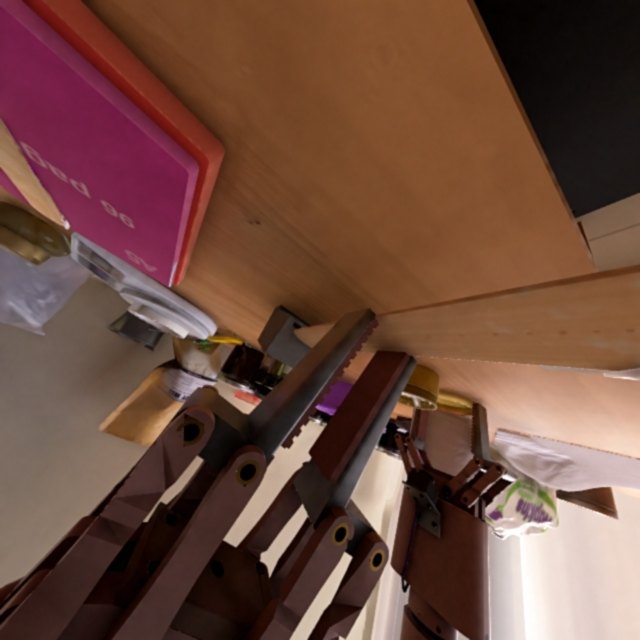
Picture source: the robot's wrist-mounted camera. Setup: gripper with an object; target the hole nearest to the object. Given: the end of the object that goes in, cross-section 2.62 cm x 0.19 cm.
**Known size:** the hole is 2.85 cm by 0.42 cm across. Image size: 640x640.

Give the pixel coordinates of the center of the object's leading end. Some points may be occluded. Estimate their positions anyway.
[301, 339]
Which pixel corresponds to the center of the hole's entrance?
[305, 331]
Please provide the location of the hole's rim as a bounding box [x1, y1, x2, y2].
[292, 321, 317, 340]
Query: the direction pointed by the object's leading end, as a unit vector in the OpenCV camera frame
[-0.42, 0.09, 0.90]
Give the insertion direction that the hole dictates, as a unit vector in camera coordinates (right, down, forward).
[-0.41, -0.16, 0.90]
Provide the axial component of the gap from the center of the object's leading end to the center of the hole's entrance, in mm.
3 mm
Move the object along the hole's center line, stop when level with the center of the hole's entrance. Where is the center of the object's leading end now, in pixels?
[300, 338]
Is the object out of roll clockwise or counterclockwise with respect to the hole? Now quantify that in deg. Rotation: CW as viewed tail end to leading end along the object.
clockwise, 8.7°
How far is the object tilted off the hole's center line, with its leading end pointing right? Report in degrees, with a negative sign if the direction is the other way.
-1.2
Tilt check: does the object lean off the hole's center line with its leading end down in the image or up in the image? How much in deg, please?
down, 14.7°
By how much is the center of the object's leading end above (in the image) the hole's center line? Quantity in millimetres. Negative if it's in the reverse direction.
-6
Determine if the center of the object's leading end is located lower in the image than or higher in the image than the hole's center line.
lower
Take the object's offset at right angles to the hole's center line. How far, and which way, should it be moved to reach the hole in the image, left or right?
5 mm right
